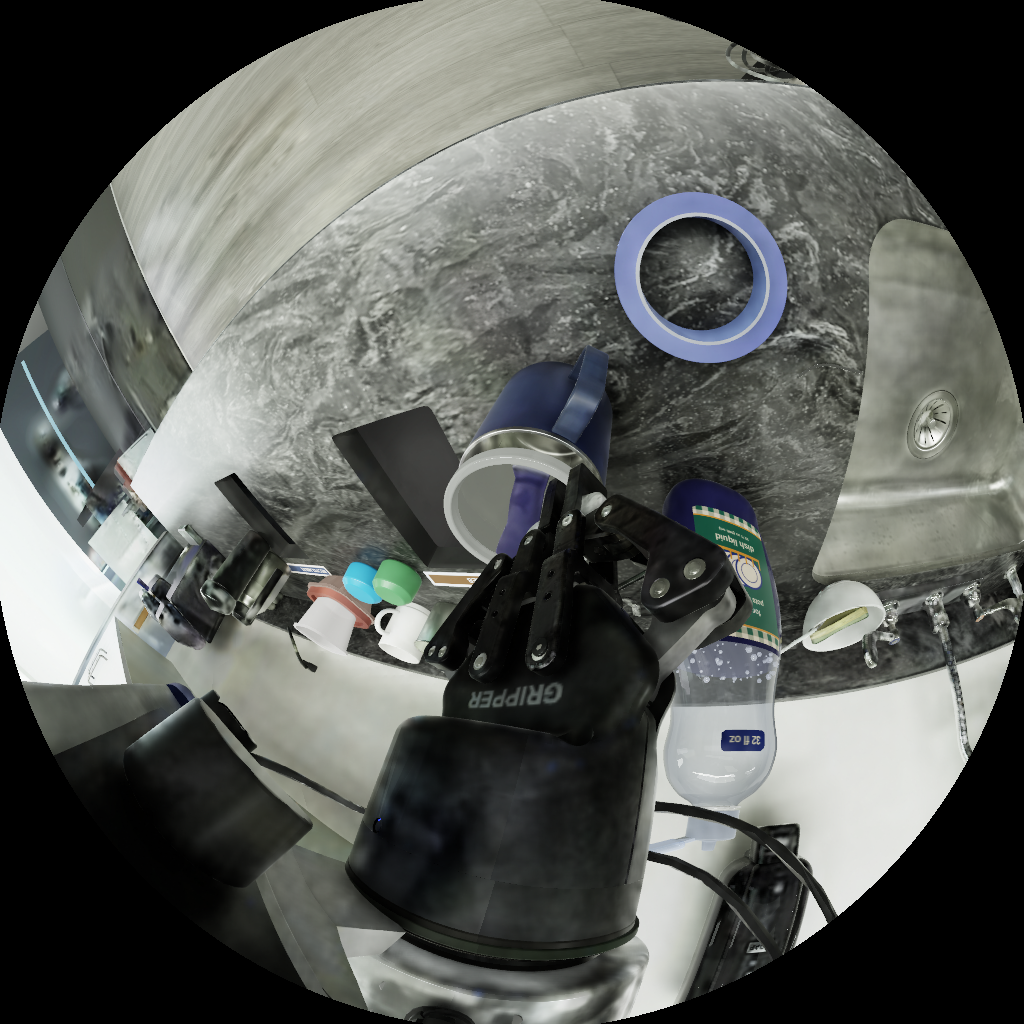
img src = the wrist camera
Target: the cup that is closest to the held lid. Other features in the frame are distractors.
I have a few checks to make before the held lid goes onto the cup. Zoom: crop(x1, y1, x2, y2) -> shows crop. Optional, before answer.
crop(360, 390, 630, 660)
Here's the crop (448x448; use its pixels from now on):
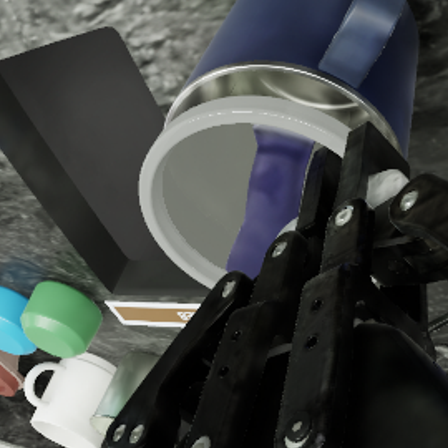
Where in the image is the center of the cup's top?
(279, 171)
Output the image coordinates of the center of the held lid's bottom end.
(269, 208)
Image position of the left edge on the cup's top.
(161, 131)
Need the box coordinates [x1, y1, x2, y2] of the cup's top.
[161, 65, 405, 252]
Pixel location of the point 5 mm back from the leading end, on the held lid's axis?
(265, 218)
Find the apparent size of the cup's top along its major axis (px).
248
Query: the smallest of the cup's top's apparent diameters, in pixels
178
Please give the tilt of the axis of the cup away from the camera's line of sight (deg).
45
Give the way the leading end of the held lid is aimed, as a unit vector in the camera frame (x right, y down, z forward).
[0.25, -0.65, 0.72]
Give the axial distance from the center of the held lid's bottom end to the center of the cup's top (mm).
12
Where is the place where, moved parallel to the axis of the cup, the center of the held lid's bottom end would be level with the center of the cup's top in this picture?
(277, 183)
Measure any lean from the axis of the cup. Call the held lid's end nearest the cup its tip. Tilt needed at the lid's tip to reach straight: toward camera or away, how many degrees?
Toward, 5°
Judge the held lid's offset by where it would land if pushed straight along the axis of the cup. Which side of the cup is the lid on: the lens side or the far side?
the far side
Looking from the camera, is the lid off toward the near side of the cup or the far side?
Far side
